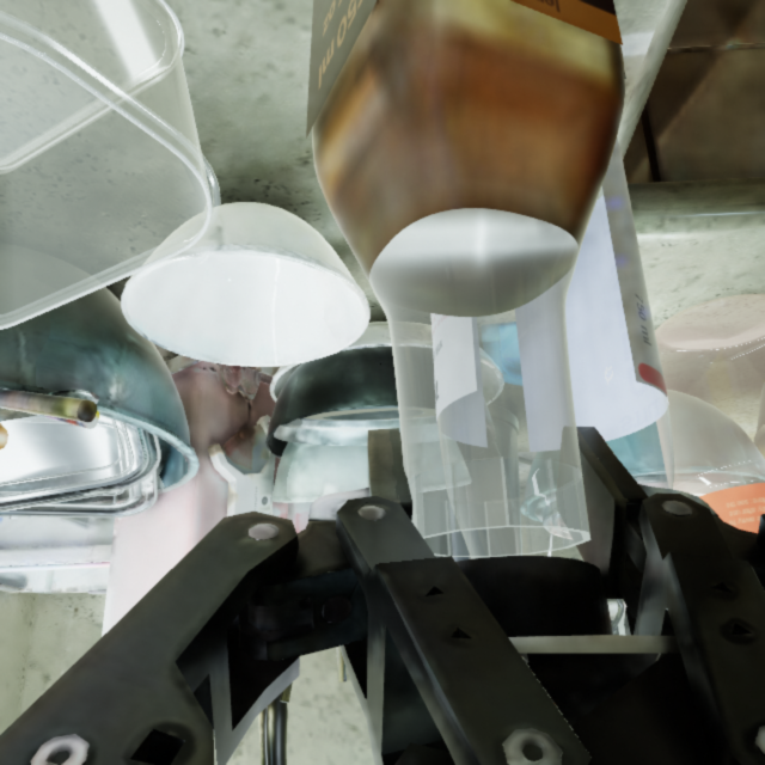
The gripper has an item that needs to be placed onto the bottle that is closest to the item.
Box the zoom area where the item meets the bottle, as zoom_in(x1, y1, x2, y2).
zoom_in(330, 405, 690, 765)
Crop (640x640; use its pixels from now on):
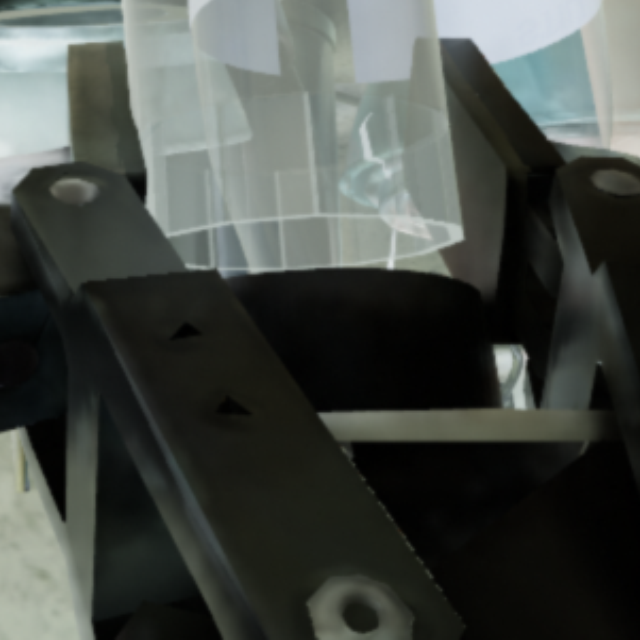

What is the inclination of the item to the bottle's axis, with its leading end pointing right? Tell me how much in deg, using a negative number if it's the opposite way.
-0.8

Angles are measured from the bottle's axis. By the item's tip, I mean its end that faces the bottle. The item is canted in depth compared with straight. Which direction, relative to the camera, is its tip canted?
Away from the camera

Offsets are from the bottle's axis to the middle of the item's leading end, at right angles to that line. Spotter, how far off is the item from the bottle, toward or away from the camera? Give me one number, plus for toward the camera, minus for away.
-10.8 mm

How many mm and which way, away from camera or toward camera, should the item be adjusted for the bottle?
10.8 mm toward the camera.
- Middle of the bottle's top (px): [298, 245]
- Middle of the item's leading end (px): [300, 313]
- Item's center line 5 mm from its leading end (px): [305, 358]
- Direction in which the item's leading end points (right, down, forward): [-0.03, -0.88, 0.47]
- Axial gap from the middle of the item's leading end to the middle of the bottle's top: 5.9 mm
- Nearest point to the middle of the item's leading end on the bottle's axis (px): [302, 301]
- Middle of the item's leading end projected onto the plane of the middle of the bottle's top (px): [296, 260]
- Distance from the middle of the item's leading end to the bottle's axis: 10.8 mm
